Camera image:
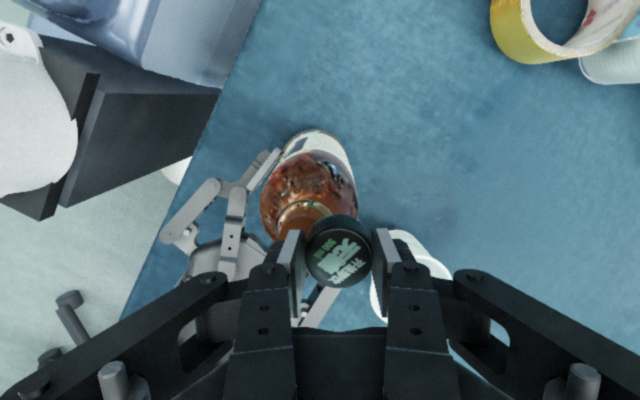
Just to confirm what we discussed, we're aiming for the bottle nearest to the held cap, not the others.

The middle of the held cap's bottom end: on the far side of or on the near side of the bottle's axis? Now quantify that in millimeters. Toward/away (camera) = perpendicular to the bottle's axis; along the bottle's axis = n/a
near side, 1.9 mm
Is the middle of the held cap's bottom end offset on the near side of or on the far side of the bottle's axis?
near side
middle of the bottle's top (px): [303, 240]
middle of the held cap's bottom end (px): [338, 243]
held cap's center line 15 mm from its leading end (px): [338, 257]
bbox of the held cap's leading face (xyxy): [306, 213, 369, 272]
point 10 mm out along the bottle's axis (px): [301, 249]
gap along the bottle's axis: 3.7 mm
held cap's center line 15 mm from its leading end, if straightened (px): [338, 257]
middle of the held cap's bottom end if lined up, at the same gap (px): [303, 243]
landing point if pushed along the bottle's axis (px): [338, 240]
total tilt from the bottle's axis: 0 deg
